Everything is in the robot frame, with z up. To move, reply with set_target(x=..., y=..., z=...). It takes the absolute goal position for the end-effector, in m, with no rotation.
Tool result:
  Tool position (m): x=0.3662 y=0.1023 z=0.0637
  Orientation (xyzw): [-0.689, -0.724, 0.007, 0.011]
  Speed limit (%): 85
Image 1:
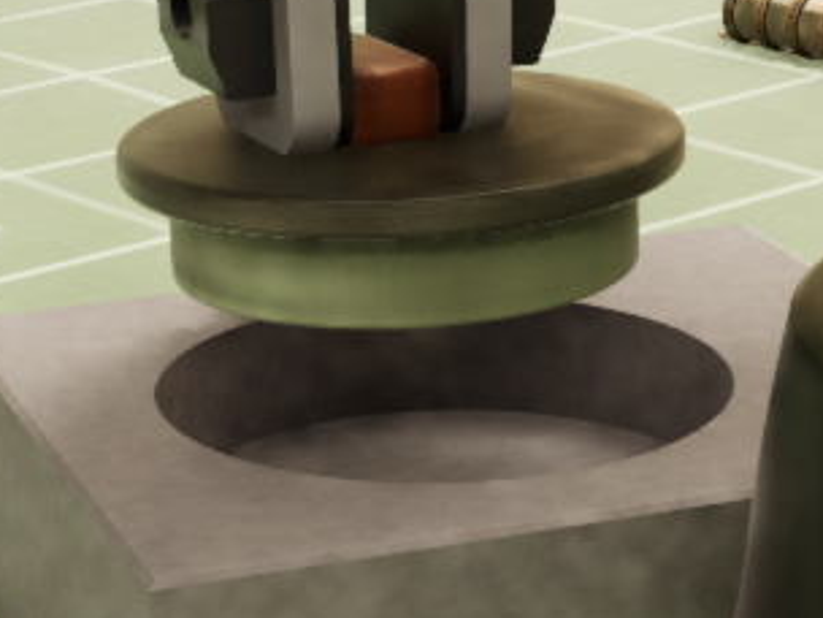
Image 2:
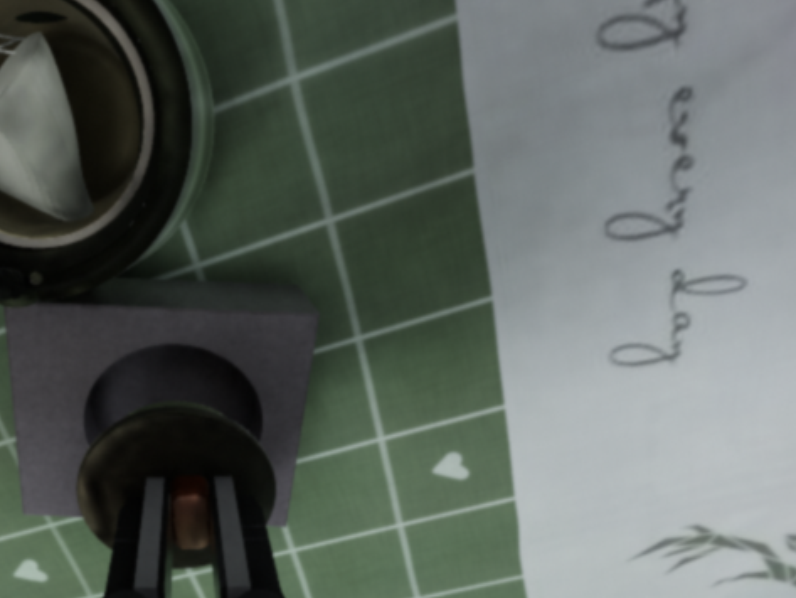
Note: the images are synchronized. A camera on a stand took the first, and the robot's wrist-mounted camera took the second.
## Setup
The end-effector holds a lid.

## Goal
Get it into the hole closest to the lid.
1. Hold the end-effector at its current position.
set_target(x=0.3662, y=0.1023, z=0.0637)
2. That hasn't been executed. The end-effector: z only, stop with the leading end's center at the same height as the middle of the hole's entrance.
set_target(x=0.3662, y=0.1023, z=0.0527)
